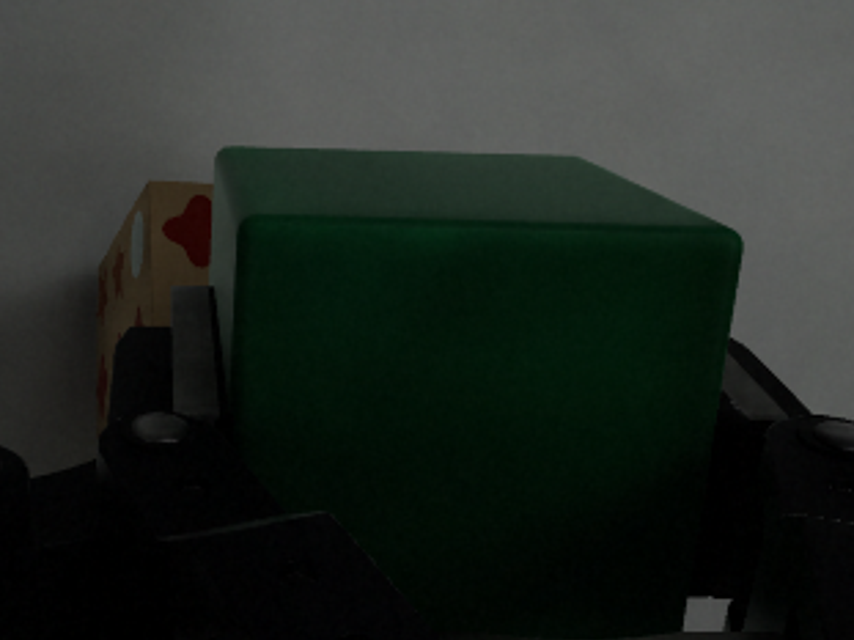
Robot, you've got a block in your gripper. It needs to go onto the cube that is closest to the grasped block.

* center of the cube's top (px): (310, 339)
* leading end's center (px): (385, 326)
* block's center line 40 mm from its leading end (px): (450, 429)
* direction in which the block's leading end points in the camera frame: [0.00, -0.28, 0.96]
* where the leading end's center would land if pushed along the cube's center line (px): (308, 371)
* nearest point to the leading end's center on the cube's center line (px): (386, 288)
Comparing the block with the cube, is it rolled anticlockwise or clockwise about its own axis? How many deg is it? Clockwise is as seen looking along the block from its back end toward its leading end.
anticlockwise, 1 degree
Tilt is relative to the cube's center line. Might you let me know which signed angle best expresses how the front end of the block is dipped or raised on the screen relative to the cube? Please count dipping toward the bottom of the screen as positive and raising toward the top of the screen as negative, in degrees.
-30°
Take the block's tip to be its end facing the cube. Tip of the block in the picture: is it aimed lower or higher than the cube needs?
higher
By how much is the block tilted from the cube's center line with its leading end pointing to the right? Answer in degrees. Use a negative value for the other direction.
10
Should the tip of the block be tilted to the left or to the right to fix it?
The tip should be tilted to the left.
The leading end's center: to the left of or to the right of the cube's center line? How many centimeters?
0.0 cm
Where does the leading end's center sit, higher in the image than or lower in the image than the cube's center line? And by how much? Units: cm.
lower, 0.6 cm
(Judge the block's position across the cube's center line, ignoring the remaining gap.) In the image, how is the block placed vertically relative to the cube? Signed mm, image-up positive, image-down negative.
-6 mm
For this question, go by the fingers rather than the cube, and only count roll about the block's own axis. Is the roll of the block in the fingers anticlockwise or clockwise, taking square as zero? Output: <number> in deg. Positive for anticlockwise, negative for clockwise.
-1
